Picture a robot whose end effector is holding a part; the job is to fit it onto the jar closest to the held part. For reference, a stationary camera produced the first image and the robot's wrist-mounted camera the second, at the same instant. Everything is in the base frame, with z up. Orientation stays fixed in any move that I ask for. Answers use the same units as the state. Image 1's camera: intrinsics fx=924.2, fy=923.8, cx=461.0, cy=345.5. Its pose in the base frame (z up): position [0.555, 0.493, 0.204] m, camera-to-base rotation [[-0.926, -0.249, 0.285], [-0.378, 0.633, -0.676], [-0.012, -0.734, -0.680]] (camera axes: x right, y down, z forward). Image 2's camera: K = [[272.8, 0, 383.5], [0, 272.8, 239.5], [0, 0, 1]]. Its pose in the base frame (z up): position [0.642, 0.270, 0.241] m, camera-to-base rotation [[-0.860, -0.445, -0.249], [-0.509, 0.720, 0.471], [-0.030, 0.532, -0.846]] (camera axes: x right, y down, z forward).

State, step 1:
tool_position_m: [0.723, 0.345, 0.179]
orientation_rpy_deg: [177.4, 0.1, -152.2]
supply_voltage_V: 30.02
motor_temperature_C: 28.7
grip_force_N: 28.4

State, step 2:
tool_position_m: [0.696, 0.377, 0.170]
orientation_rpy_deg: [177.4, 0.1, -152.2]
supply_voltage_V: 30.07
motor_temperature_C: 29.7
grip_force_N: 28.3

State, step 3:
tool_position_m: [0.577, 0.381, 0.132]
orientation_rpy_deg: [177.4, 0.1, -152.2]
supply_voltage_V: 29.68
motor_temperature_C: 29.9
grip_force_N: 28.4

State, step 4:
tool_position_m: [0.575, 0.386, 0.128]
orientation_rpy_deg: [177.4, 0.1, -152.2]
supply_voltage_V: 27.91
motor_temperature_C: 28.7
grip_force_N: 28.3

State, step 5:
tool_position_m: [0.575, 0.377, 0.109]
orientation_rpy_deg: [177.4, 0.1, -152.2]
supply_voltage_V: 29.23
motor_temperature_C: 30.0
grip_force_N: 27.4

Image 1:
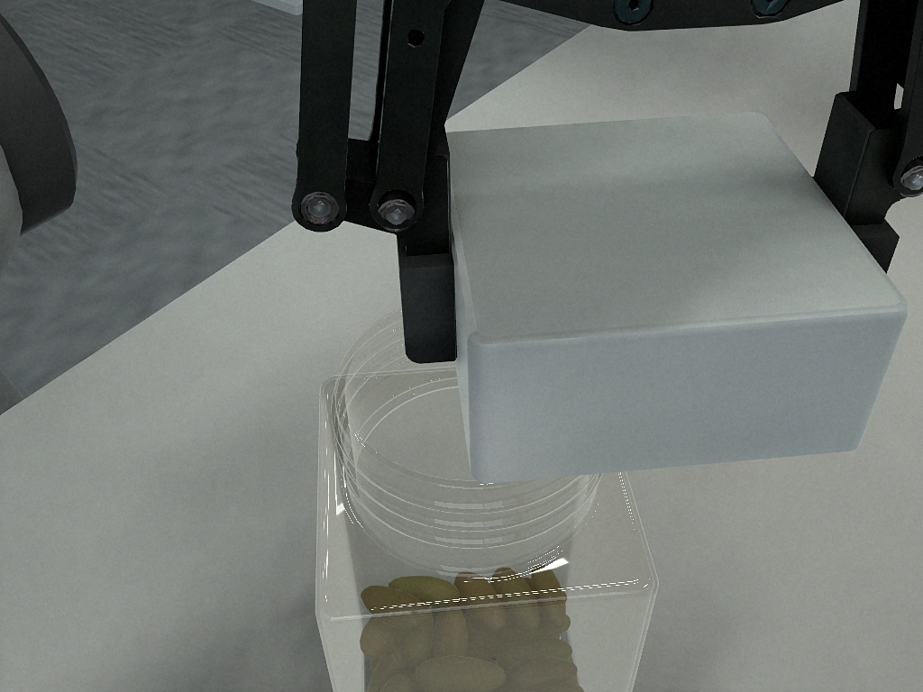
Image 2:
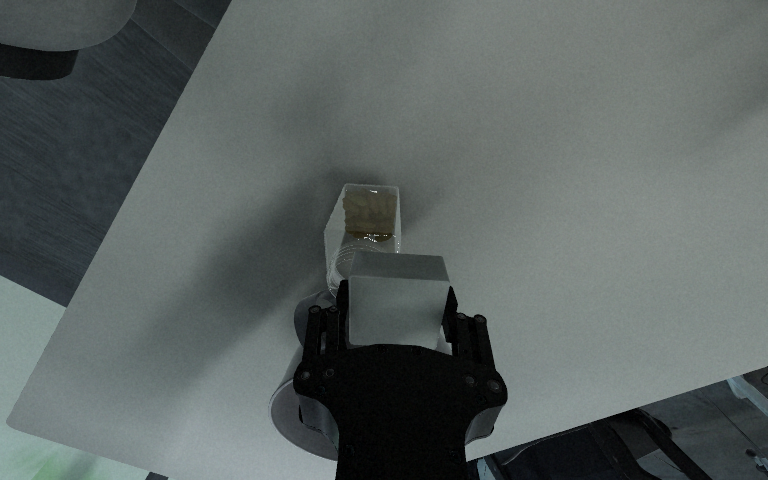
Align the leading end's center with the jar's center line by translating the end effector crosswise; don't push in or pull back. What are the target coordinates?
[0.597, 0.391, 0.109]

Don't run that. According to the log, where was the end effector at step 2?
[0.696, 0.377, 0.170]

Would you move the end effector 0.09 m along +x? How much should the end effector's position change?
[0.090, 0.000, 0.000]
